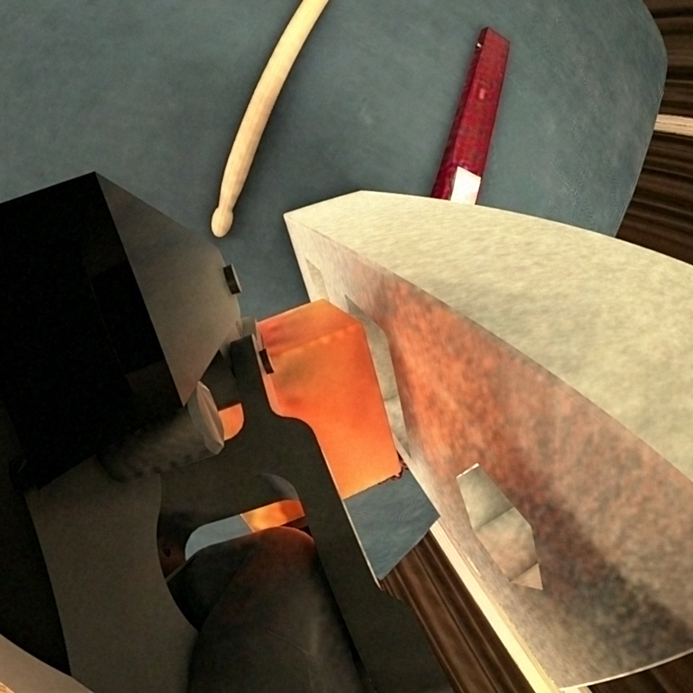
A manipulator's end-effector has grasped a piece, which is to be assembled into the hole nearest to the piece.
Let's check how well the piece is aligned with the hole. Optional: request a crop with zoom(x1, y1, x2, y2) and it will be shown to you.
zoom(230, 150, 580, 500)
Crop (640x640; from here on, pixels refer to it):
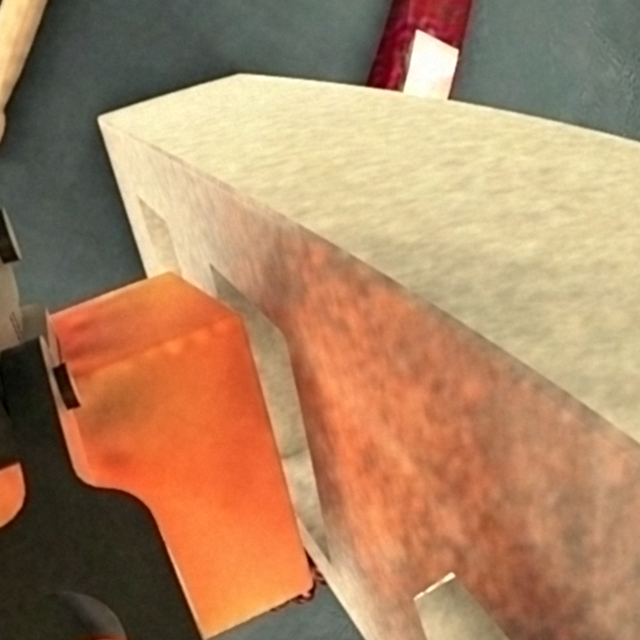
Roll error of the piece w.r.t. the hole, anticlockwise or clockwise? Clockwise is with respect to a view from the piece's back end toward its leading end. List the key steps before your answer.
Across its leading end, its midline runs from (204, 285) to (277, 538)
Matched to the hole, that would run from (211, 290) to (269, 529)
So it's rolled about 7° anticlockwise
So: anticlockwise
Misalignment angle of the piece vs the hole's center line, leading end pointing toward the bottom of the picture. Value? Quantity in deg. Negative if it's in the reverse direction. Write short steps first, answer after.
Leading end at (245, 426)
20 mm back along its center line: (148, 469)
If it were straight, that would be at (147, 466)
The difference has a component of 3.0 px toward the bottom of the picture
At about 5.38 px/mm, that's 3.0 / 5.38 = 0.6 mm
Its back end leans asin(0.6 / 20) = 2° that way, so its leading end points toward the top of the picture
So: -2
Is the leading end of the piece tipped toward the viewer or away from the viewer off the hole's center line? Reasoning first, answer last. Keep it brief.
If it were straight, the piece would be seen about 80° from end-on
It's seen about 76° from end-on
Its back end leans 80 - 76 = 4° toward the viewer, so its leading end points away from the viewer
So: away
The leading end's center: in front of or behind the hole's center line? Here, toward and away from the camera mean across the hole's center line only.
in front
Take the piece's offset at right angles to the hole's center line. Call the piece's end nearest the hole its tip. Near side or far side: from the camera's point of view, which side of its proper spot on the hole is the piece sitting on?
Near side
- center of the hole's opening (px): (272, 417)
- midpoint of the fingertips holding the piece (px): (58, 493)
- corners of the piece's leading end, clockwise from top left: (172, 268), (247, 310), (318, 586), (242, 498)
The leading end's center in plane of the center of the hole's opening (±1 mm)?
no
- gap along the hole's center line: 8.8 mm
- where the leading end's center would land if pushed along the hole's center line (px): (286, 409)
